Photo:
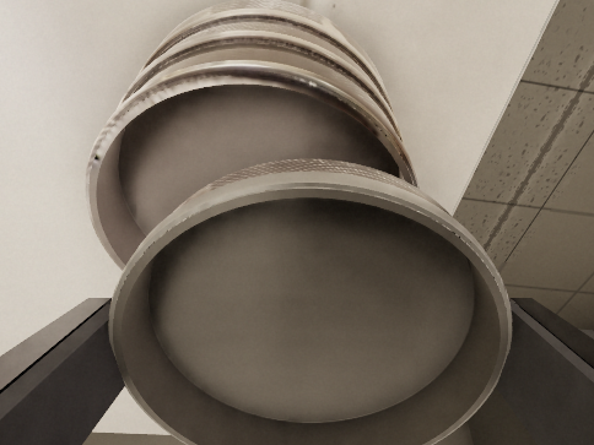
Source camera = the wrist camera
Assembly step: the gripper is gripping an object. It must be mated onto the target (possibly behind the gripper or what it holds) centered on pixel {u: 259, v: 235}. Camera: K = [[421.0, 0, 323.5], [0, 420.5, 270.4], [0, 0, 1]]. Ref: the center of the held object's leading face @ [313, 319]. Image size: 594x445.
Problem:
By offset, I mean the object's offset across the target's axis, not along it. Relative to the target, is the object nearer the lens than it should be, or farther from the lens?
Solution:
Farther
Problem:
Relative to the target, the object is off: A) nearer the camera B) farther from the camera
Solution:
B
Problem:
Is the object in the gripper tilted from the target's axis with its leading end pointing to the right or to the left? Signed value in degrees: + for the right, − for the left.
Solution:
1.5
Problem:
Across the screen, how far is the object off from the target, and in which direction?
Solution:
11.8 mm to the right
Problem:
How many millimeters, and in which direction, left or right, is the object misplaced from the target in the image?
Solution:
11.8 mm, right
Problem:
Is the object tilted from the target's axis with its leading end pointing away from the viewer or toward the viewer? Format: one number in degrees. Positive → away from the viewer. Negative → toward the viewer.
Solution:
12.4
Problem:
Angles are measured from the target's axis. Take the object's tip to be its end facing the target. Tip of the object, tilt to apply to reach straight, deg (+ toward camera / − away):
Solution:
12.4°
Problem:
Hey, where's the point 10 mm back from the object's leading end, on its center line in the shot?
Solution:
[313, 355]
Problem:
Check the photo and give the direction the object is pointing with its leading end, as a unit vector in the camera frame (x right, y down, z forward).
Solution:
[-0.03, -0.56, 0.83]
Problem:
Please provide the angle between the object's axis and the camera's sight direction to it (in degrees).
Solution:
40.4
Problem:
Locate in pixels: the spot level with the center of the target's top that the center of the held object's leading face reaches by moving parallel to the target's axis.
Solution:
[312, 260]
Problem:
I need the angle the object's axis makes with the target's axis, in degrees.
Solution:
12.4
